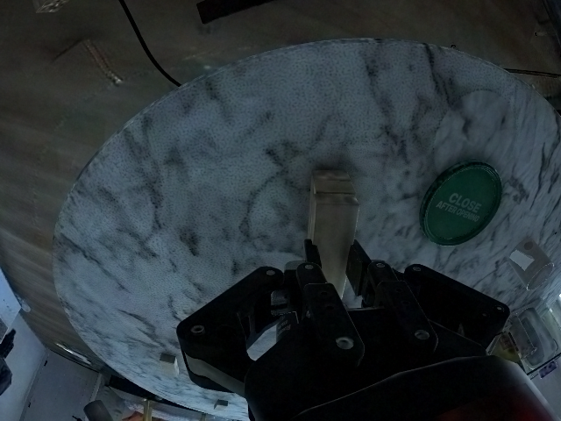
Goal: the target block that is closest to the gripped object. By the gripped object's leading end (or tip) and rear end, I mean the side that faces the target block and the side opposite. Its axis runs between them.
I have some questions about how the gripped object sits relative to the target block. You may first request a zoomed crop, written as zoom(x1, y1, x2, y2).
zoom(230, 160, 420, 350)
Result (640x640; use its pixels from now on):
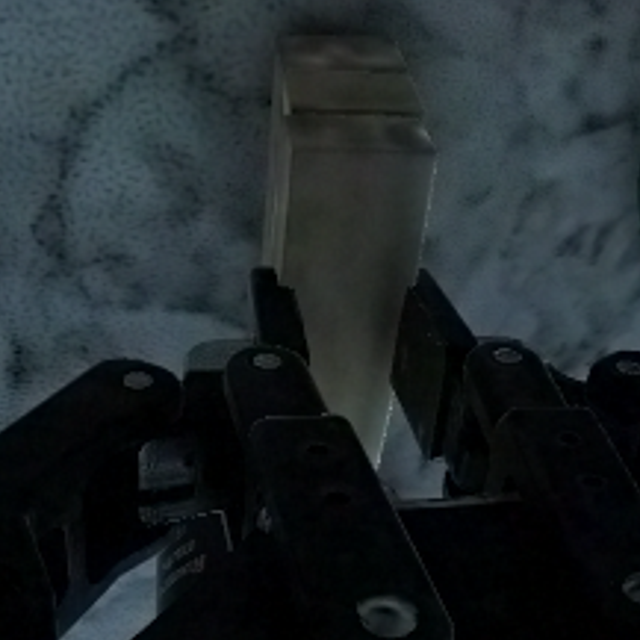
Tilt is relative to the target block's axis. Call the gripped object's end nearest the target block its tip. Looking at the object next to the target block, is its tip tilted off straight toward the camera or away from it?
Its tip is tilted off away from the camera.
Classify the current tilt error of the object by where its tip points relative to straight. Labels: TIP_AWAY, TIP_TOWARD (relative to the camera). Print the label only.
TIP_AWAY
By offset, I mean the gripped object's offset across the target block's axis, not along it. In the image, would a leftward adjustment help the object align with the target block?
No
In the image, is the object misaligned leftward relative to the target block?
Yes
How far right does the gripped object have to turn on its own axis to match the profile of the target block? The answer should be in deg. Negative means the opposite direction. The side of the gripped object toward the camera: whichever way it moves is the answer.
-1.2
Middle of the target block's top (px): (338, 270)
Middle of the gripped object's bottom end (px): (331, 290)
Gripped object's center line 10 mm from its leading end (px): (338, 319)
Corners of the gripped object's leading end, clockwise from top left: (282, 112), (418, 115), (366, 428), (255, 429)
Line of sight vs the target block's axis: 42.2°
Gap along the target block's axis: 5.2 mm
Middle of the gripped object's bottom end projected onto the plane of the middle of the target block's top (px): (327, 272)
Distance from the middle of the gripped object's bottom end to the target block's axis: 2.3 mm
